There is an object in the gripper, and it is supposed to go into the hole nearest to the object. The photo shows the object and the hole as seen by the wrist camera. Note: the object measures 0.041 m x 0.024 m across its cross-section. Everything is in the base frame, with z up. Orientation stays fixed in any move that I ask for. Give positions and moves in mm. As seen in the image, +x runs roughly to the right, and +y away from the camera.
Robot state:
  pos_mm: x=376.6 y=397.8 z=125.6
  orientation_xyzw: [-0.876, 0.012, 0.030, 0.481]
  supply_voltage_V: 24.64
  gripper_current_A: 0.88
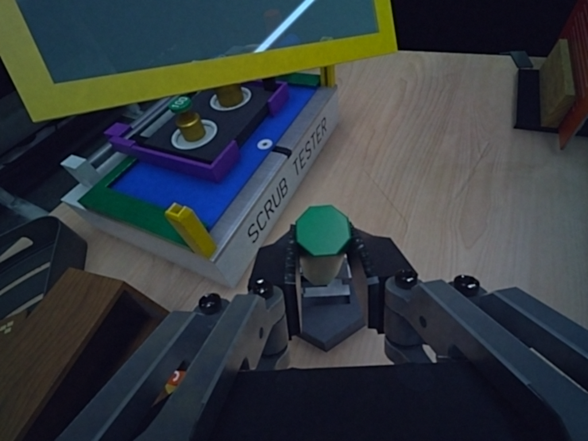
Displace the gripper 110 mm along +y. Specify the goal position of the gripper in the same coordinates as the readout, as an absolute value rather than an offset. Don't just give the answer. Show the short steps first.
Now at x=376.6 y=397.8 z=125.6
Move by x=0.0 y=110.0 z=0.0
x: 376.6 + 0.0 = 376.6
y: 397.8 + 110.0 = 507.8
z: 125.6 + 0.0 = 125.6
So: x=376.6 y=507.8 z=125.6

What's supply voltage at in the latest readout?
24.64 V

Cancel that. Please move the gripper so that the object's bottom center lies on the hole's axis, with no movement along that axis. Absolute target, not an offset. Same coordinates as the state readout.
x=375.9 y=398.2 z=125.6
